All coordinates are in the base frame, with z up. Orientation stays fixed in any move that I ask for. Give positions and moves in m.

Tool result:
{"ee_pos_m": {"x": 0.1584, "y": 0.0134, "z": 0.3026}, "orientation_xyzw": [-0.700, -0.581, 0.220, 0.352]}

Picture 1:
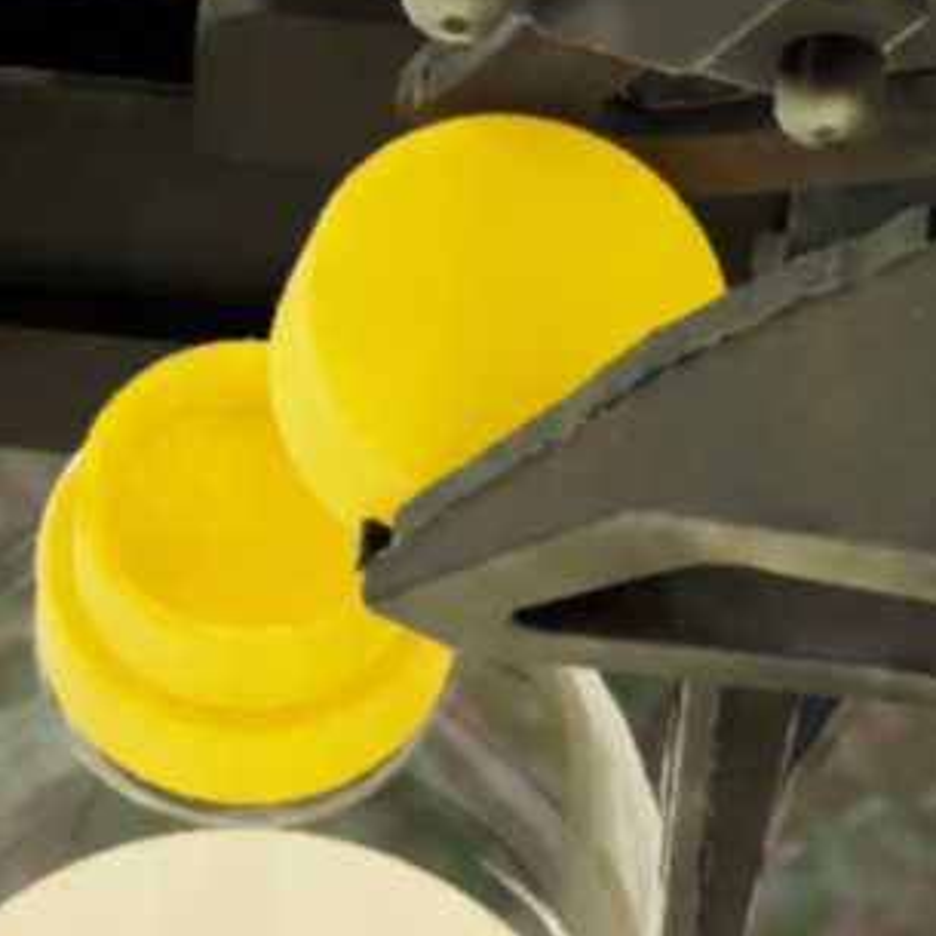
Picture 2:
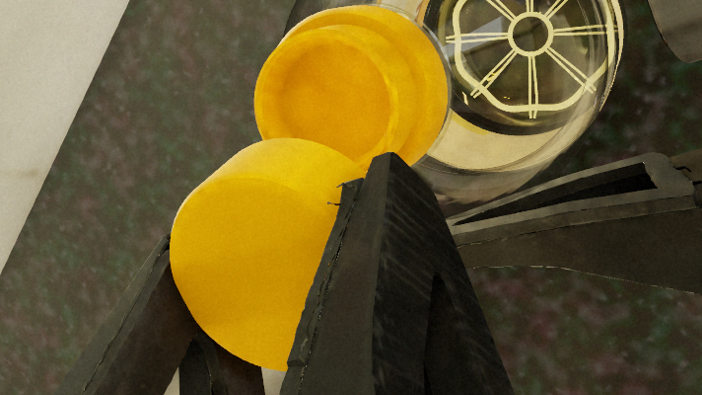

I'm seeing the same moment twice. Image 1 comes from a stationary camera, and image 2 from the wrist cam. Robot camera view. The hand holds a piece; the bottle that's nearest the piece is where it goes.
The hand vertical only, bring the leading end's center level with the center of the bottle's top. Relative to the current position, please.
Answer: {"x": 0.0000, "y": 0.0000, "z": -0.0211}
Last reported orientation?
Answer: [-0.700, -0.581, 0.220, 0.352]
